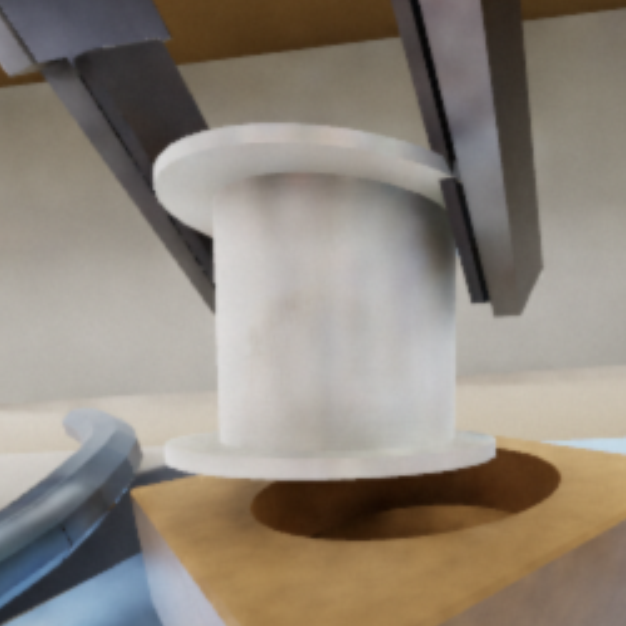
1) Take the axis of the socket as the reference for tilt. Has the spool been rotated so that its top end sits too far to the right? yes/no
yes
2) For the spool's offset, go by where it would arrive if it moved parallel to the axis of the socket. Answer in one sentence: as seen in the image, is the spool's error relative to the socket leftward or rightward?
Its error is leftward.
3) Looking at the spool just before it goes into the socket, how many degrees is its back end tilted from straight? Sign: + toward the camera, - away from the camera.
-4.7°
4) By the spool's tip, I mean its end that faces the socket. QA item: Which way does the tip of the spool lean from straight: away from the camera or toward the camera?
The tip leans 4.7° toward the camera.
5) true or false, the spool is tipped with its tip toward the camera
true
